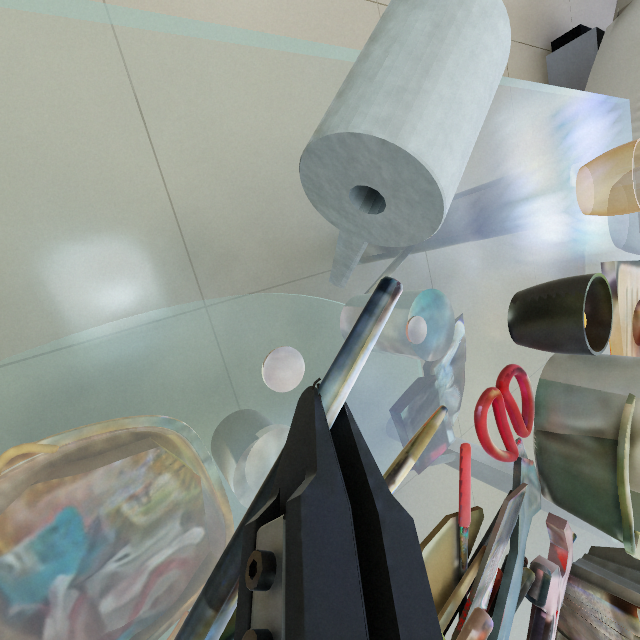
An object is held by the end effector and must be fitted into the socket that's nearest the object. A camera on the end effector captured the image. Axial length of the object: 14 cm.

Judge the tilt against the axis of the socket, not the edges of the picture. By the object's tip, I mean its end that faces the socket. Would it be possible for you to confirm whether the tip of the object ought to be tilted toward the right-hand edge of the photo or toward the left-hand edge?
It ought to be tilted toward the left-hand edge.

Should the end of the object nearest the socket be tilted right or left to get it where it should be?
left

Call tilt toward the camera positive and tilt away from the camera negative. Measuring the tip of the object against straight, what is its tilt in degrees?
+16.2°

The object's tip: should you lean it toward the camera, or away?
away

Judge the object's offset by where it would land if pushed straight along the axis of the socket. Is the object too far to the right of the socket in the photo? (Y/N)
Y

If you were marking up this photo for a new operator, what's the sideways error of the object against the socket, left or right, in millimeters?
Right, 17 mm

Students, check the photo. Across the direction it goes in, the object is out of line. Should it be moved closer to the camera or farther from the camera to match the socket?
Closer

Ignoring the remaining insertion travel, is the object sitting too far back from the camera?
Yes.
